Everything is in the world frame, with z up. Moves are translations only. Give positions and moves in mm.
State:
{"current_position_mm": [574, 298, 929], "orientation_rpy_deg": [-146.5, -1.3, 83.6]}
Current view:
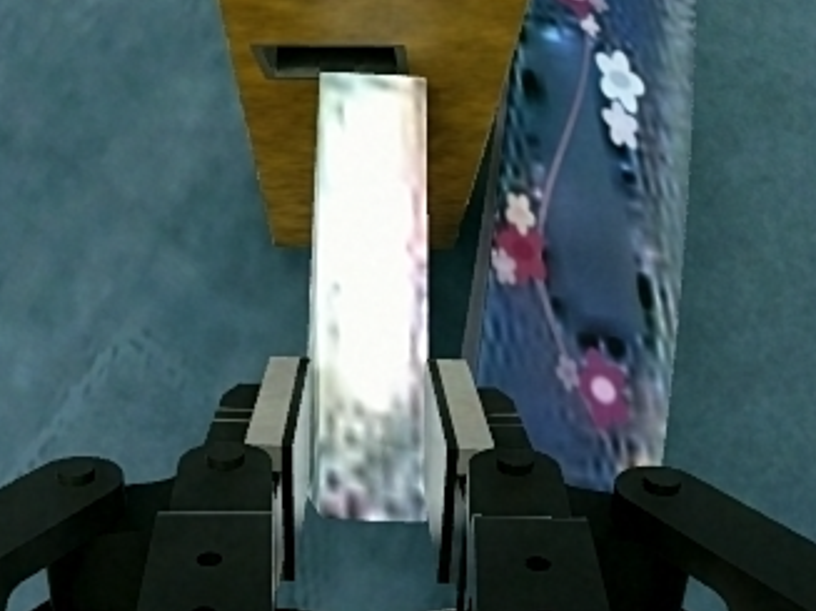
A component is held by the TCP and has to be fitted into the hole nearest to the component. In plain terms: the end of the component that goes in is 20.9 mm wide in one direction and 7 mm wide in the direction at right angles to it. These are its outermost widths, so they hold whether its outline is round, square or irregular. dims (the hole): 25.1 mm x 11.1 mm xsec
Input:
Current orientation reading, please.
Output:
[-146.5, -1.3, 83.6]
